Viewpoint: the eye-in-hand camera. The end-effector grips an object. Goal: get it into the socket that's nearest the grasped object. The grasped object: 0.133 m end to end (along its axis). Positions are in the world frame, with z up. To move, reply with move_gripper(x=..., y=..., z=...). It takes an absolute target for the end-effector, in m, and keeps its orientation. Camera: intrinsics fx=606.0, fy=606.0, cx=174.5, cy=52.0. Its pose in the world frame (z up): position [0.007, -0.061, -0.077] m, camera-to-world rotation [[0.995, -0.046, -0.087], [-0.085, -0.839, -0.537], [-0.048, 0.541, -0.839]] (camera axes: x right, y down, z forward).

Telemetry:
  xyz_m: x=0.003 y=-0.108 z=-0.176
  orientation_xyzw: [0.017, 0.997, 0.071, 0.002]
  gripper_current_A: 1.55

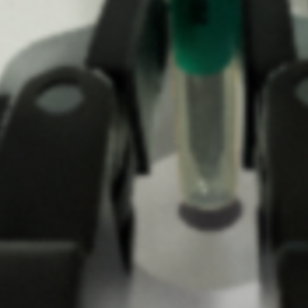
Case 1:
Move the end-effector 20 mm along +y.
move_gripper(x=0.003, y=-0.088, z=-0.176)
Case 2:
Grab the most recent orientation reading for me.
[0.017, 0.997, 0.071, 0.002]
